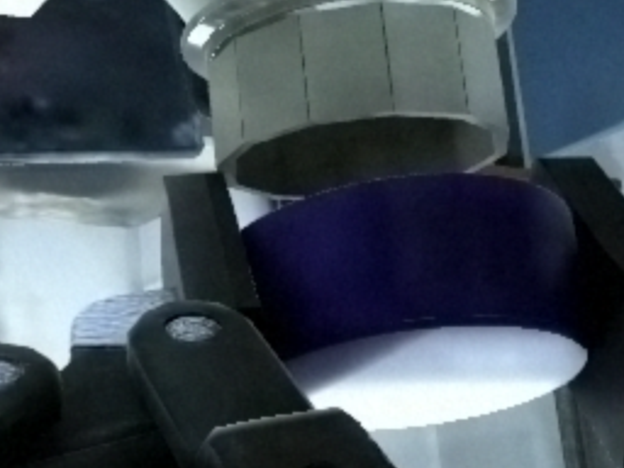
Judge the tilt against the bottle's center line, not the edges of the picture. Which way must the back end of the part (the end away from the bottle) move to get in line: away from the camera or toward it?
Away from the camera

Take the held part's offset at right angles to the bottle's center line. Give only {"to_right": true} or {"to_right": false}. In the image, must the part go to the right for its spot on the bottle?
{"to_right": false}

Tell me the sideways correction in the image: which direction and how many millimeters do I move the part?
Left, 2.2 mm

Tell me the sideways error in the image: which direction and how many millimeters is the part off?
Right, 2.2 mm
